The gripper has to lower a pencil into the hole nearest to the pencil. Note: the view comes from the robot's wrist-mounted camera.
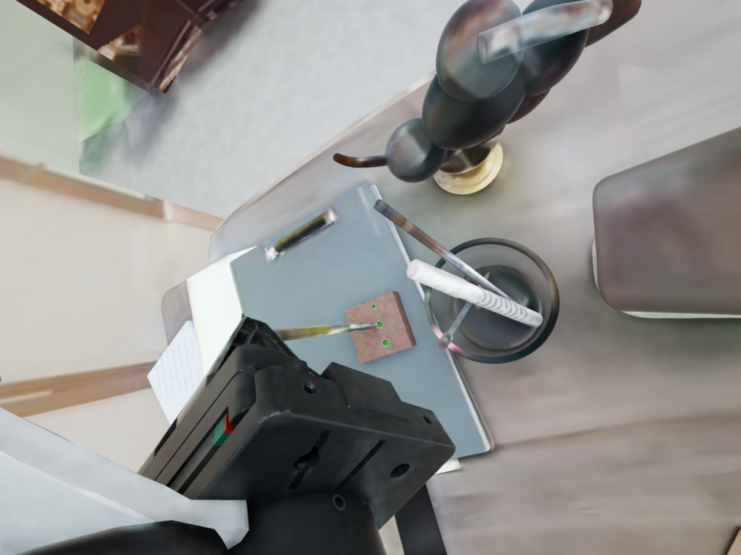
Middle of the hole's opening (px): (379, 324)
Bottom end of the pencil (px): (378, 324)
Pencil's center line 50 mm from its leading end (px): (356, 326)
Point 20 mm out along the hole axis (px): (371, 325)
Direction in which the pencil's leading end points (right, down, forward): [0.40, 0.10, 0.91]
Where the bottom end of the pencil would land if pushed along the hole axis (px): (380, 324)
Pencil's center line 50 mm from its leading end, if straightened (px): (356, 327)
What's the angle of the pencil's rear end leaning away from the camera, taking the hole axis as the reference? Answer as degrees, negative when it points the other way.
0
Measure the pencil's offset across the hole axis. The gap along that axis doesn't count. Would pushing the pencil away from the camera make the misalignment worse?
No
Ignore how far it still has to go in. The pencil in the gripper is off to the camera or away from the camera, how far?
To the camera, 2 mm.
